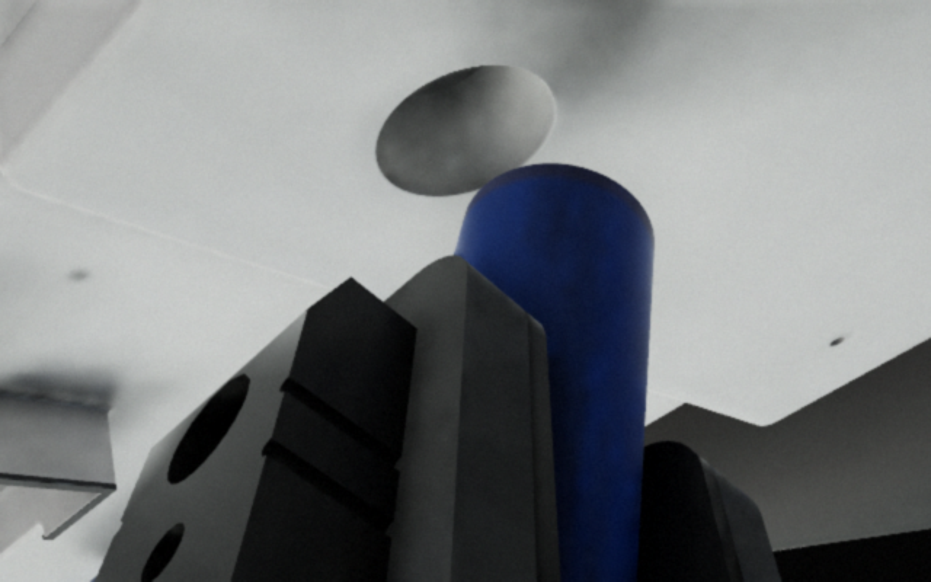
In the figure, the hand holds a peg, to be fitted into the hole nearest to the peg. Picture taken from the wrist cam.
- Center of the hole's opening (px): (467, 136)
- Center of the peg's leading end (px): (557, 237)
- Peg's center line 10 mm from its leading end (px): (543, 321)
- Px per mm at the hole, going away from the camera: 7.0
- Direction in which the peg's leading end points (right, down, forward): [0.17, -0.69, 0.71]
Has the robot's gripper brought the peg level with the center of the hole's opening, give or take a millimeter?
No
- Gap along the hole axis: 13.0 mm
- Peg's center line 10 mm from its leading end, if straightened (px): (599, 336)
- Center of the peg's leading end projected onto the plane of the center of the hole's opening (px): (509, 125)
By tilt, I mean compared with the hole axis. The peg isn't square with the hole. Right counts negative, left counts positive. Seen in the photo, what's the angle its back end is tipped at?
21°
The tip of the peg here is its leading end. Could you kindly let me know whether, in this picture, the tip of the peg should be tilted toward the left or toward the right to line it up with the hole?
The tip should be tilted toward the left.
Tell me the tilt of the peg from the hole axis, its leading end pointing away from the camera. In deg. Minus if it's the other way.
22
